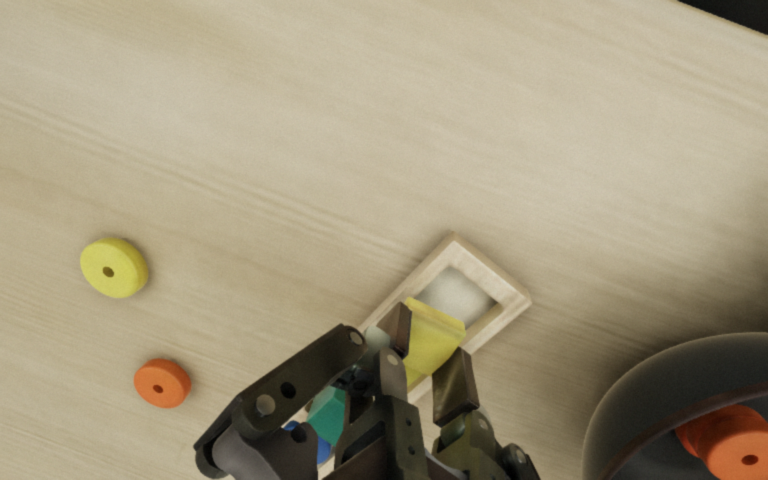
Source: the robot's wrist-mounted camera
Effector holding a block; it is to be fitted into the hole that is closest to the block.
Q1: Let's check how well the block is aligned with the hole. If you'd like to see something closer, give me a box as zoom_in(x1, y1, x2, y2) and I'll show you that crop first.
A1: zoom_in(340, 150, 620, 430)
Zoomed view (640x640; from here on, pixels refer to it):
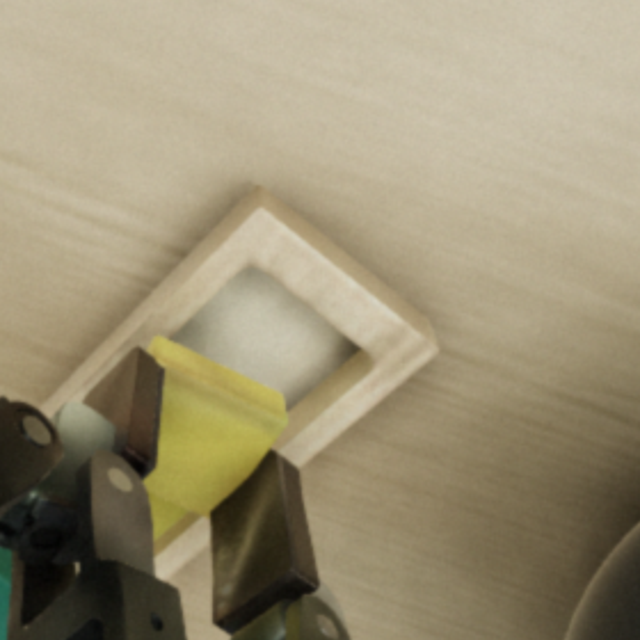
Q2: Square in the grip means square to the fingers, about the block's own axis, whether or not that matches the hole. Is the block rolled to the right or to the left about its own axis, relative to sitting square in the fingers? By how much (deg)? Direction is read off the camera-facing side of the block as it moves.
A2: Left, 13 degrees
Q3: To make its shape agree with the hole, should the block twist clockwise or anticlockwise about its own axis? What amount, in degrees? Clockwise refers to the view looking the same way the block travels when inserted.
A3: Clockwise, 12 degrees
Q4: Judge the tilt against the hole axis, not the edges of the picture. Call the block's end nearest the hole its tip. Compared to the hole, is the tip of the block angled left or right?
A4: Left.
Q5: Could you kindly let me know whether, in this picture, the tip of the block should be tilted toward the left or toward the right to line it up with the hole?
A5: The tip should be tilted toward the right.
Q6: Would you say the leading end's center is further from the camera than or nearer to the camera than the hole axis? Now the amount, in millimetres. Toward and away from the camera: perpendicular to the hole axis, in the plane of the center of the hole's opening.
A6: Further, 7.3 mm
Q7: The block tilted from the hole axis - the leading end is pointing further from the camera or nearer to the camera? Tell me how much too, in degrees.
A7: 0 degrees
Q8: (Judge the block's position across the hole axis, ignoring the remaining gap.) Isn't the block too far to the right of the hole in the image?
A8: No
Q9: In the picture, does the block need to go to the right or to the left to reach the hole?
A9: It needs to go to the right.
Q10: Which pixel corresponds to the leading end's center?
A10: (186, 414)
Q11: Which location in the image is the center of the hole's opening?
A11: (256, 367)
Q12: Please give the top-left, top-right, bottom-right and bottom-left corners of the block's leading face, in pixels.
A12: (156, 331), (285, 393), (214, 492), (92, 435)
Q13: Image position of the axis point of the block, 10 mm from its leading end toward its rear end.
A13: (187, 442)
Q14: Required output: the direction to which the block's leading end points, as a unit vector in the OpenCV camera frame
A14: [0.08, -0.38, 0.92]
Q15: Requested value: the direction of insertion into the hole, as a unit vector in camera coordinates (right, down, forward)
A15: [0.13, -0.39, 0.91]
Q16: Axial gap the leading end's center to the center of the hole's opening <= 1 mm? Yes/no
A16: No
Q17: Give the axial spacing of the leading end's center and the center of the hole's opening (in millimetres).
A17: 9.8 mm
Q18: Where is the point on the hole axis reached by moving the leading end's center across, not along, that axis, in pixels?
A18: (257, 391)
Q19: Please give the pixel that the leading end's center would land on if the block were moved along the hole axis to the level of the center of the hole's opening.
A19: (188, 390)
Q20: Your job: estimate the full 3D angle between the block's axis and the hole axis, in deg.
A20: 3 degrees
